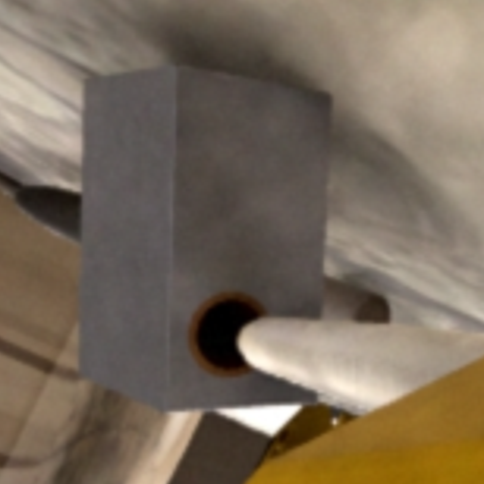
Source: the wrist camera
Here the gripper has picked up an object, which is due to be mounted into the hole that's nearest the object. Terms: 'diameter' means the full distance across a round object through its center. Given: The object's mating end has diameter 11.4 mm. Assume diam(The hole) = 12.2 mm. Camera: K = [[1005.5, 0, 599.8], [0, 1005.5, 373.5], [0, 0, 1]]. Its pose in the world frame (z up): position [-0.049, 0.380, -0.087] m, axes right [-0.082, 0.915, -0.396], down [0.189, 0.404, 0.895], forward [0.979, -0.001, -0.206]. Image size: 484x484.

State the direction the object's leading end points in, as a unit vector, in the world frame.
[0.70, -0.71, 0.02]

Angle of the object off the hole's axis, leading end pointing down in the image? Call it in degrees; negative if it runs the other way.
1

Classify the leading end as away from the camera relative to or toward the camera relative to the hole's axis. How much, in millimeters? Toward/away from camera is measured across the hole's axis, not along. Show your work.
Leading end at (253,340), hole at (231,334)
Gap along the axis ≈ 0.1 mm
Pushed straight in, it lands at (253,340)
Its miss has a component of 22.6 px away from the camera
Scale that way ≈ 5.49 px/mm
Offset = 22.6 / 5.49 = 4.1 mm
=> away, 4.1 mm

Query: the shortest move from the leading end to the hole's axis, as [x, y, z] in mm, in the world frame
[-2.8, -2.8, 1.0]

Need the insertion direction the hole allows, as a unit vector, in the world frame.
[0.71, -0.70, 0.00]
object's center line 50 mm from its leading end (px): (425,379)
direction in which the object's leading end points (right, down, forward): [-0.72, -0.13, 0.68]
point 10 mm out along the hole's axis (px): (258,342)
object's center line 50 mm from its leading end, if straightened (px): (417,384)
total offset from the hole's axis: 4.1 mm
